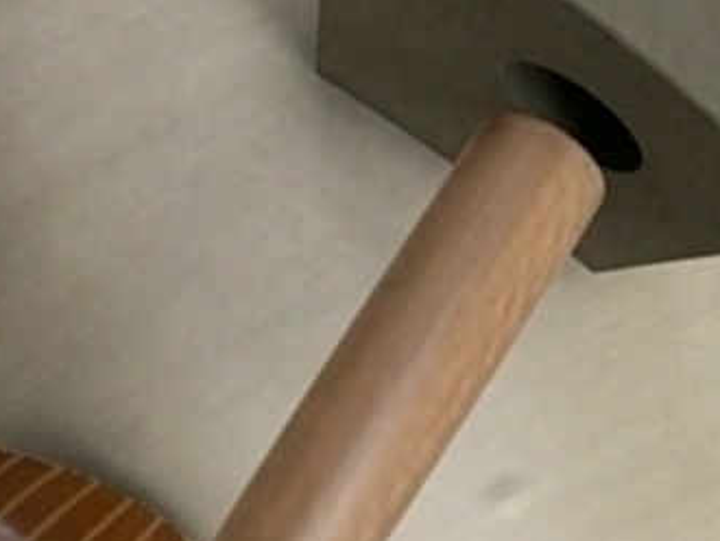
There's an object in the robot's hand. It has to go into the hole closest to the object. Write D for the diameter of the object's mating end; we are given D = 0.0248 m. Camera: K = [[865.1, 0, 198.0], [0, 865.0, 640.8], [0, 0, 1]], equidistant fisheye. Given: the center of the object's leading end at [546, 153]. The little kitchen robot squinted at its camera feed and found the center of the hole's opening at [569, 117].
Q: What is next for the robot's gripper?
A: Swing the object's back end 3° to the left and 8° away from the viewer, pivoting on its leading end. Then guide it straight in.
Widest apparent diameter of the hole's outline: 174 px
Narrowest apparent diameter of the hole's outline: 60 px
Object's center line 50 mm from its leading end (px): [404, 377]
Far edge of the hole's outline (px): [553, 140]
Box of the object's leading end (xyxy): [486, 107, 608, 198]
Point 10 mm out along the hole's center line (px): [540, 158]
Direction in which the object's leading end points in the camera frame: [0.53, -0.82, -0.21]
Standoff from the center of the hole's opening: 8.0 mm
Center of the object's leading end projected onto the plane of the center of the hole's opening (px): [569, 122]
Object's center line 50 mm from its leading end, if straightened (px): [389, 372]
